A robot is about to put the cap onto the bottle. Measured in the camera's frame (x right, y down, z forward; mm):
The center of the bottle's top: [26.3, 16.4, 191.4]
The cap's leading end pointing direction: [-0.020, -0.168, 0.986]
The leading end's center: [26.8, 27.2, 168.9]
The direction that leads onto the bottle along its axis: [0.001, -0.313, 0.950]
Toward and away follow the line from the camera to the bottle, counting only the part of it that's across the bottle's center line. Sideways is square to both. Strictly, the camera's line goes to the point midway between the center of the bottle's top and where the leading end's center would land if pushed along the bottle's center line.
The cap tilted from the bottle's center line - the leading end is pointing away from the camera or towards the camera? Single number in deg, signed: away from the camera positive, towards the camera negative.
8

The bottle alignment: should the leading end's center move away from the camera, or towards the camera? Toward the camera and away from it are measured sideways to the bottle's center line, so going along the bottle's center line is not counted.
Towards

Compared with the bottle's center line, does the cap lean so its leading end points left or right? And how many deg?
Left, 4°
